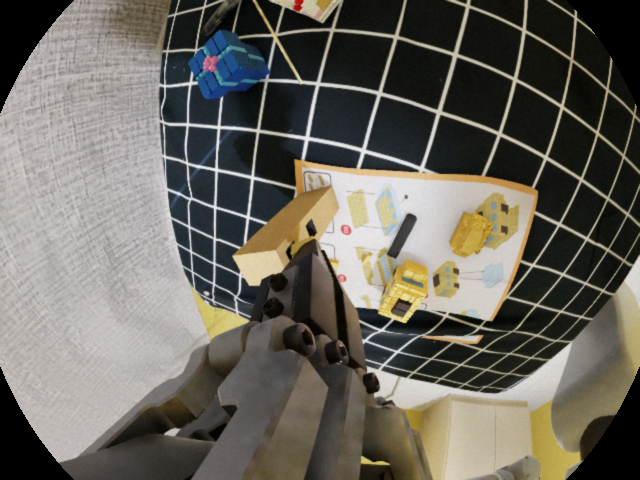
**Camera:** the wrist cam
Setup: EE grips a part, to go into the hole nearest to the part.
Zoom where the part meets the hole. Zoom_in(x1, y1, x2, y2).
zoom_in(230, 200, 330, 300)
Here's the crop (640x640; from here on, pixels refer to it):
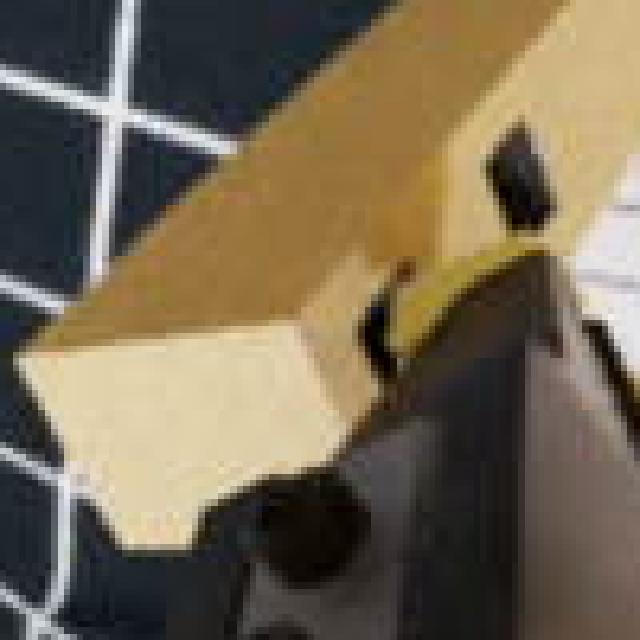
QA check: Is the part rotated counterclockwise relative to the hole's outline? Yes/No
Yes
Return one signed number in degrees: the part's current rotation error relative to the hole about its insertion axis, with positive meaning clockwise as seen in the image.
-16.3
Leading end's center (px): (421, 354)
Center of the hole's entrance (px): (405, 345)
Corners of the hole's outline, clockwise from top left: (408, 264), (449, 360), (403, 428), (357, 329)
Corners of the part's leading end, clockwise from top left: (397, 284), (455, 347), (445, 424), (383, 361)
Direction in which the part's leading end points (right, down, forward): [-0.85, 0.36, 0.37]
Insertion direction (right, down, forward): [-0.89, 0.13, 0.44]
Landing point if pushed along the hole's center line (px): (384, 358)
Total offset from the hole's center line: 3.2 mm
